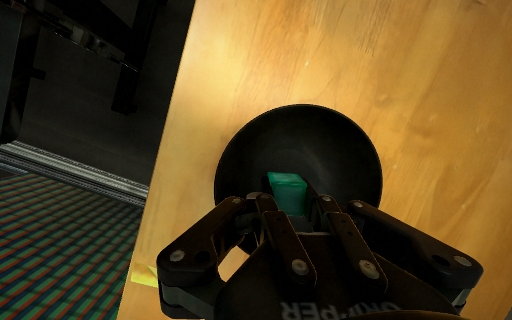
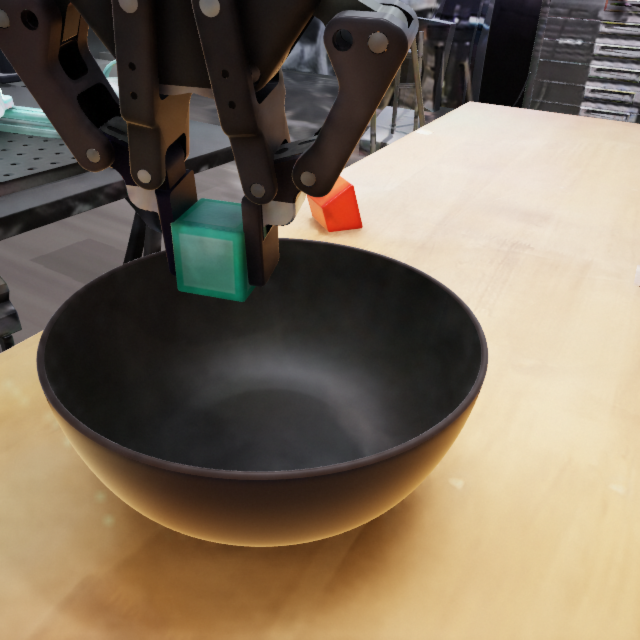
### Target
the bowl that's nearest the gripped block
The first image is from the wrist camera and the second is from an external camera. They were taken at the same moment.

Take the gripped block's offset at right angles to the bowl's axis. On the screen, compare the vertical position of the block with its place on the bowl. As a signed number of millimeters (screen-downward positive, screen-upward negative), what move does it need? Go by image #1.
+9.2 mm
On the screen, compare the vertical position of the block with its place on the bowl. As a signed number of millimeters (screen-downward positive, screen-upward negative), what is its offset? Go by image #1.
-9.2 mm
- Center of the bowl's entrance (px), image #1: [299, 192]
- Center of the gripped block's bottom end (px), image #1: [280, 186]
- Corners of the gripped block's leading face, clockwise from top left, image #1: [267, 171], [297, 173], [294, 201], [264, 199]
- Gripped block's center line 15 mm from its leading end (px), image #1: [284, 192]
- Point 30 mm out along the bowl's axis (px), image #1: [309, 204]
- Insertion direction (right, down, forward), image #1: [-0.05, -0.16, 0.99]
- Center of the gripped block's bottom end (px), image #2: [223, 281]
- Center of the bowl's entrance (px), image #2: [268, 320]
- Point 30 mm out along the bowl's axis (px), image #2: [268, 251]
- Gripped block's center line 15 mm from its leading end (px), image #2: [221, 248]
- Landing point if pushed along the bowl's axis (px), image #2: [224, 303]
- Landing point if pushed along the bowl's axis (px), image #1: [279, 183]
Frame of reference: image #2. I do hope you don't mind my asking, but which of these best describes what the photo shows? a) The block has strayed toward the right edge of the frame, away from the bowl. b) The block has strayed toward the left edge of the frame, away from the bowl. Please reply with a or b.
b
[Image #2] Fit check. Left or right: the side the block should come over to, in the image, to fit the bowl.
Right
